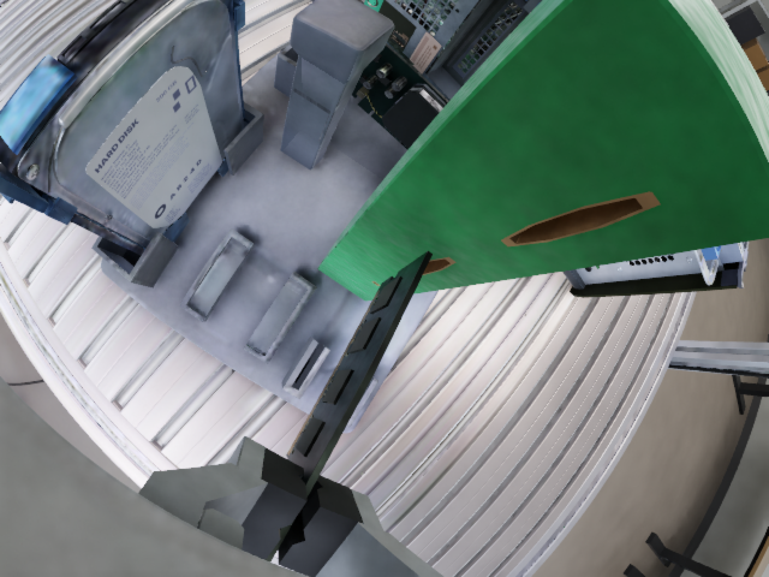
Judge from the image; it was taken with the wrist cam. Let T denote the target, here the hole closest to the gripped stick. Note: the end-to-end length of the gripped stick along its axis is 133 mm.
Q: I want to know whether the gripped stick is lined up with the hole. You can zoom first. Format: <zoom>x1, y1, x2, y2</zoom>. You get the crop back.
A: <zoom>150, 90, 580, 520</zoom>
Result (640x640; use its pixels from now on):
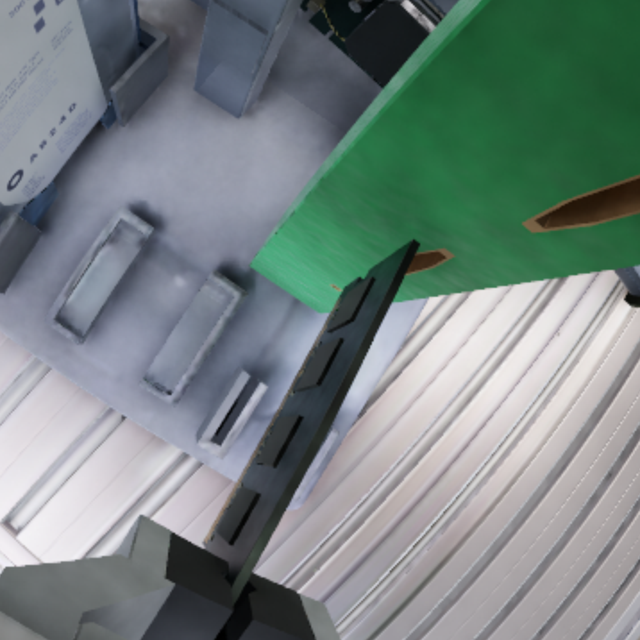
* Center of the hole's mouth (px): (410, 264)
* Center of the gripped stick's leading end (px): (377, 267)
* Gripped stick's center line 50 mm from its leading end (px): (250, 505)
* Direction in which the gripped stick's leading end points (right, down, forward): [0.44, -0.80, 0.42]
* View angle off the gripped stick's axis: 61°
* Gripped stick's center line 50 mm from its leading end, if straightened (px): (238, 491)

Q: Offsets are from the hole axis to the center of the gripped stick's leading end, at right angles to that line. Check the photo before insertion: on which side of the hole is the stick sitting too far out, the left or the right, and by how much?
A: The left, 5 mm

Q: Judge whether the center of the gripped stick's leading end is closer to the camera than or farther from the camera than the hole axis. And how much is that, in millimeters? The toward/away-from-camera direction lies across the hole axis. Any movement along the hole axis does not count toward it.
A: Closer, 12 mm

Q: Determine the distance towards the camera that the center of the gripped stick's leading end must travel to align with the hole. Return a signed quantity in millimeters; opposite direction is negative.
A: -12

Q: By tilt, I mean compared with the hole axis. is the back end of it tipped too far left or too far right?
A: right

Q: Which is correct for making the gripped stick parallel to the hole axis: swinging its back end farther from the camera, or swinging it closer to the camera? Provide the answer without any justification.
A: Farther

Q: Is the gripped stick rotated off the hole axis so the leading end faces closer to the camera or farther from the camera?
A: Farther
